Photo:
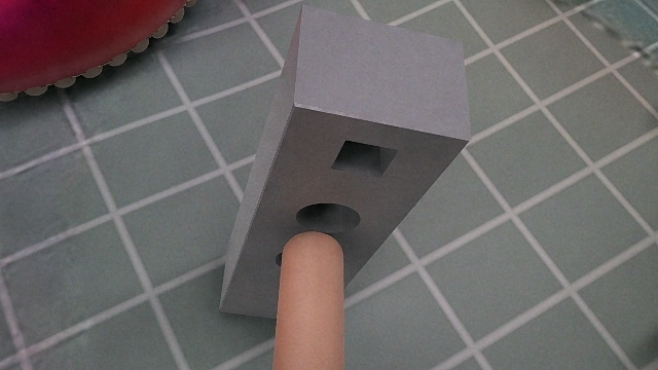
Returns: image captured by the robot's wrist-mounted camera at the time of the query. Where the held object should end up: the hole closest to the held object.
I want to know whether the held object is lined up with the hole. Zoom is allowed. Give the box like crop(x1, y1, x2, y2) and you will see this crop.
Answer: crop(220, 150, 440, 370)
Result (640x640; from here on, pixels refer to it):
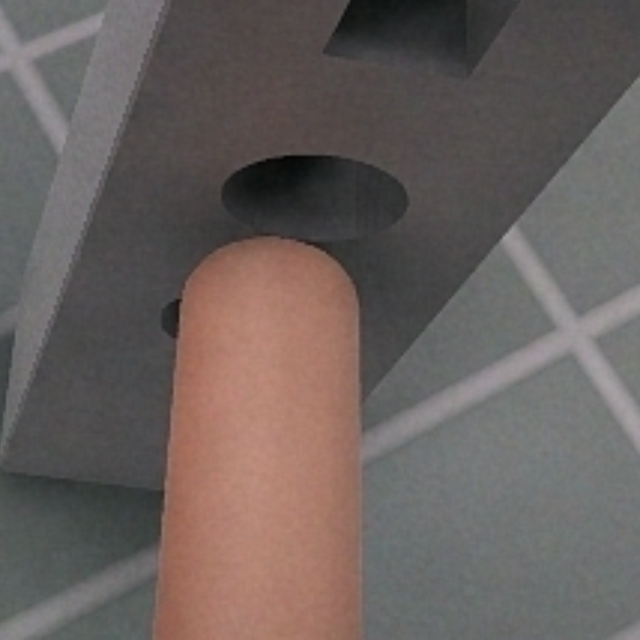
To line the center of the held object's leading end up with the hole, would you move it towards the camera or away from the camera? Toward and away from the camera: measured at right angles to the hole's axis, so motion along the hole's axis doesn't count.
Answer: towards
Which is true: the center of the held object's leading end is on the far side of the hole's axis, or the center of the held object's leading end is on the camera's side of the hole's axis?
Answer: far side
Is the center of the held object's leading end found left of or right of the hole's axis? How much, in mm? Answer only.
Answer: 3.5 mm left
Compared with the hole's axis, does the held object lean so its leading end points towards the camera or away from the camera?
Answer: away
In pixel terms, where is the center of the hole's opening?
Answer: x=314, y=199
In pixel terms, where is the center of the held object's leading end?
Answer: x=271, y=279
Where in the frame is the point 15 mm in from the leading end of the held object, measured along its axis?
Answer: x=266, y=413
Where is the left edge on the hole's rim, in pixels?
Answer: x=220, y=194
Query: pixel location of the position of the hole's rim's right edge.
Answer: x=408, y=204
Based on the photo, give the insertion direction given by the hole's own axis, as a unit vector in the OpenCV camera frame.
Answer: [0.04, -0.86, 0.51]
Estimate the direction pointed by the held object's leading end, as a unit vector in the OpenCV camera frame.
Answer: [0.01, -0.67, 0.74]
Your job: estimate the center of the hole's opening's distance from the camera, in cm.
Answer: 15.3 cm
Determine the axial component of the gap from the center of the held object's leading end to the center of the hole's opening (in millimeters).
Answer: 4.1
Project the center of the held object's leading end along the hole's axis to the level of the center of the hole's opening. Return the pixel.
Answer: x=273, y=237
